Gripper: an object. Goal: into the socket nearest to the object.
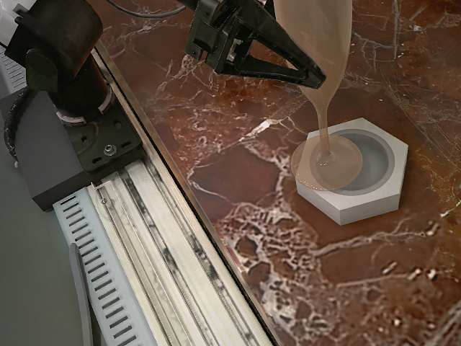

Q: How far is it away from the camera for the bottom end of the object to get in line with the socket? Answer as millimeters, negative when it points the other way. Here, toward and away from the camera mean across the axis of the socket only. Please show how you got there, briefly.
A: Bottom at [326, 162], socket at [351, 160]
Gap along the axis ≈ 5.5 mm
Pushed straight in, it lands at [326, 165]
Its miss has a component of 3.6 px towards the camera
Scale that way ≈ 0.83 px/mm
Offset = 3.6 / 0.83 = 4.3 mm
Answer: 4.3
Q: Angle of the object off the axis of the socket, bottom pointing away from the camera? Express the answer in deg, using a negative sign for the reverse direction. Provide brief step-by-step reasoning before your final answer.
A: Bottom at [326, 162]
50 mm back along its center line: [323, 128]
If it were straight, that would be at [323, 129]
The difference has a component of 1.1 px away from the camera
At about 0.86 px/mm, that's 1.1 / 0.86 = 1.3 mm
Its top leans asin(1.3 / 50) = 1° that way, so its bottom points towards the camera
Answer: -1
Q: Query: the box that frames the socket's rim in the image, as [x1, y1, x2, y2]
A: [315, 133, 388, 190]
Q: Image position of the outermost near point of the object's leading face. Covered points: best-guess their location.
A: [327, 191]
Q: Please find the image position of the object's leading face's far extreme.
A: [325, 135]
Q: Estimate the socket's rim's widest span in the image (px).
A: 73 px
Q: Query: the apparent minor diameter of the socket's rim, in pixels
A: 57 px
